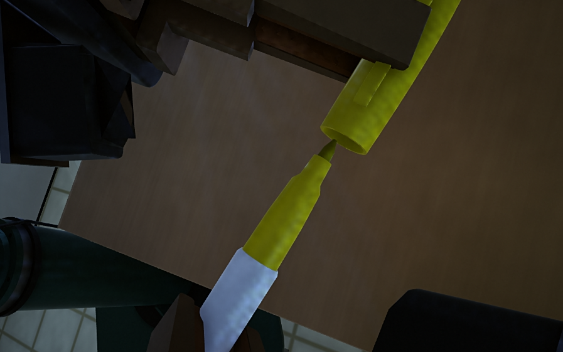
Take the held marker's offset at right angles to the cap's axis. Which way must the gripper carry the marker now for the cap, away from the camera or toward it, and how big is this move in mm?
Toward the camera, 3.3 mm.
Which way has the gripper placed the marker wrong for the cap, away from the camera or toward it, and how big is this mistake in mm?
Away from the camera, 3.3 mm.
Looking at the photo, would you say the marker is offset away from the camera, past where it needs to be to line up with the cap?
Yes
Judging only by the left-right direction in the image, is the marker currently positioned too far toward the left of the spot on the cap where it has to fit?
Yes
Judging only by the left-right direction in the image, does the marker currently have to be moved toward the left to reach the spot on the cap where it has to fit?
No
